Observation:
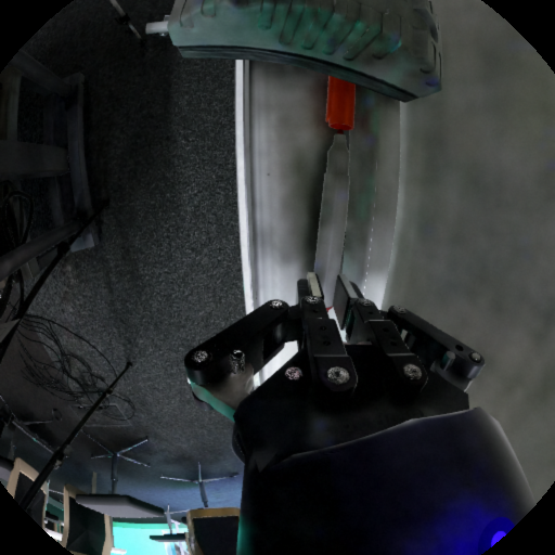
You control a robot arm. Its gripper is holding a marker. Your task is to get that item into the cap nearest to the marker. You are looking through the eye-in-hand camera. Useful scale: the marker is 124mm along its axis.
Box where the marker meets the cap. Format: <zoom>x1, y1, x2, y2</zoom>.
<zoom>270, 90, 380, 200</zoom>
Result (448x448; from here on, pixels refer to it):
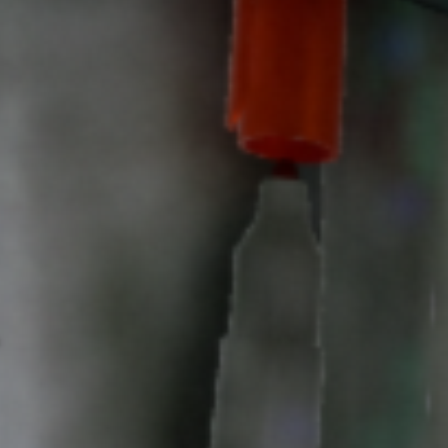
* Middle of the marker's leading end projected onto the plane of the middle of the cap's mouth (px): (287, 146)
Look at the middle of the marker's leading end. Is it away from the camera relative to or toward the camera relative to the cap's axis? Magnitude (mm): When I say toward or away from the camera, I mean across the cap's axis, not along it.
Can't tell exactly from this view: probably between 8.0 mm toward and 4.0 mm away. I'd look again from closer, or from another side.
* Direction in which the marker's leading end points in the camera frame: [0.06, -0.93, -0.37]
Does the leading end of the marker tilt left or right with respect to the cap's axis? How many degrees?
1° left
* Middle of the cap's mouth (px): (288, 149)
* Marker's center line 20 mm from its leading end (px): (278, 280)
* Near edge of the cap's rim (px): (289, 137)
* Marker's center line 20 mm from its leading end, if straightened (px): (275, 280)
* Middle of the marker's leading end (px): (286, 159)
